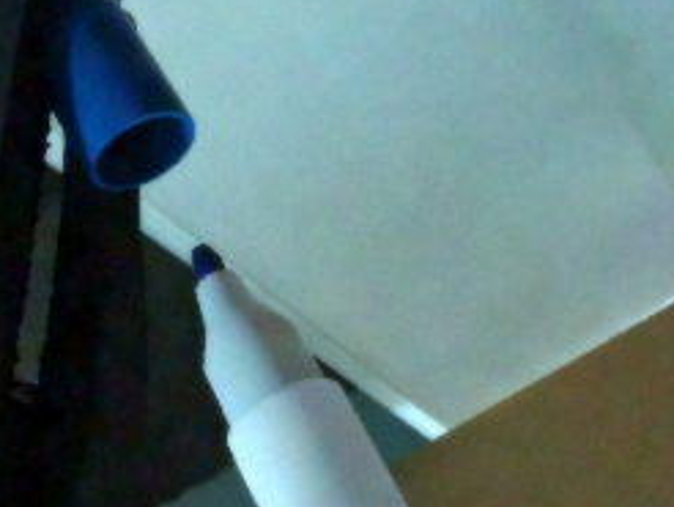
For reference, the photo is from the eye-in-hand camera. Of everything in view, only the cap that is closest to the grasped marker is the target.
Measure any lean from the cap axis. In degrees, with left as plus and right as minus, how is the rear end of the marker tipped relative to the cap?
+3°
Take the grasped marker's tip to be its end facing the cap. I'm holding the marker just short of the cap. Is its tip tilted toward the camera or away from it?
Away from the camera.
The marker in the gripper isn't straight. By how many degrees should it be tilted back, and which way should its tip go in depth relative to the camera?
8°, tip toward the camera
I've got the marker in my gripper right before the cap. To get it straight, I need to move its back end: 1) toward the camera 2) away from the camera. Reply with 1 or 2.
2
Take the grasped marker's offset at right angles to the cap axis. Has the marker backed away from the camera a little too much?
Yes
